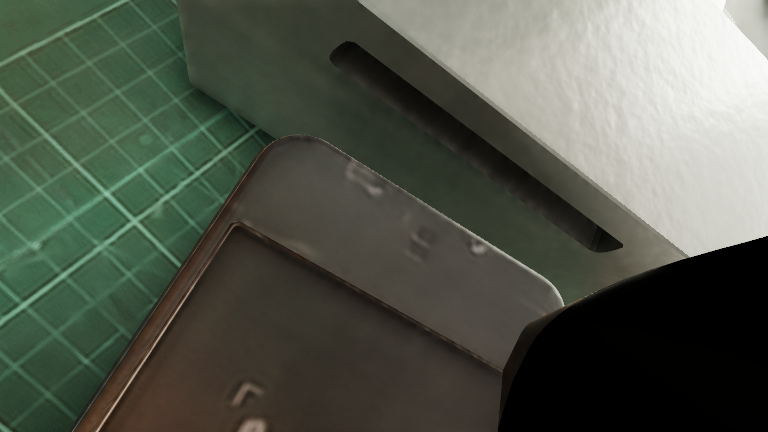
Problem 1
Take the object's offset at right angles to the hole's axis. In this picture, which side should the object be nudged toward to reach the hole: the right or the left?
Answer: It should be nudged toward the right.

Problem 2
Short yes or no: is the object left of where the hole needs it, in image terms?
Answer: Yes

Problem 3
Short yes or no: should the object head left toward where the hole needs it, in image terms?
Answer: No

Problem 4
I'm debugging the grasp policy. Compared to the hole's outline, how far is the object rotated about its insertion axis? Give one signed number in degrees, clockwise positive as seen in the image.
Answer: -5°

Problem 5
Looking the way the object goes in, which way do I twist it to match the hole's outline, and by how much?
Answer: Clockwise, 5°

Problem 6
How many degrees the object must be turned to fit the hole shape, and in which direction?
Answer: 5° clockwise

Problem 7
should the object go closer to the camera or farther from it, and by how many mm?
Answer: closer to the camera, 3 mm

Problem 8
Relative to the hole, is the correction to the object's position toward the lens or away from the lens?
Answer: Toward the lens
